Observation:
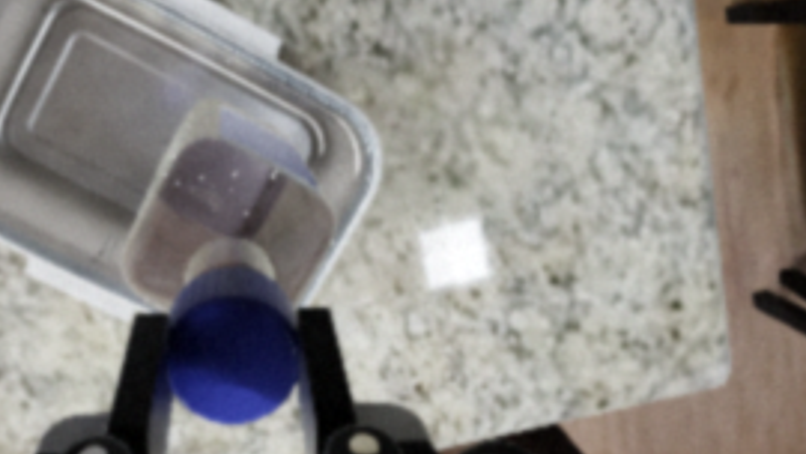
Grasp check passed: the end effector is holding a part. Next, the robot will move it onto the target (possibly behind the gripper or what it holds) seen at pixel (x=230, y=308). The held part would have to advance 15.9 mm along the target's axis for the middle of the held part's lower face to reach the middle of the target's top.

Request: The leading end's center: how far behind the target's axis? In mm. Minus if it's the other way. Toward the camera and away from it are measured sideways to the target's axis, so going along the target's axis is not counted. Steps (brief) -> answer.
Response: Leading end at (232,328), target at (230,308)
Gap along the axis ≈ 15.9 mm
Pushed straight on, it lands at (231,301)
Its miss has a component of 7.5 px toward the viewer
Scale that way ≈ 3.62 px/mm
Offset = 7.5 / 3.62 = 2.1 mm
Answer: -2.1
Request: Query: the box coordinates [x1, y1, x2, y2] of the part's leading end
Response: [167, 266, 297, 388]
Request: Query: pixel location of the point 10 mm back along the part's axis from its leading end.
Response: (232,348)
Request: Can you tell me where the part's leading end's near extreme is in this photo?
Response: (230,266)
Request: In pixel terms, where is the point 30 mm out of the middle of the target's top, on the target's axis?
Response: (232,366)
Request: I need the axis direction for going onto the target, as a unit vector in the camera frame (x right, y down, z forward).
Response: [-0.03, -0.18, 0.98]
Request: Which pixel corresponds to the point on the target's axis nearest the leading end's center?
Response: (231,336)
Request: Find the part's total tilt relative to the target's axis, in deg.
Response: 1°
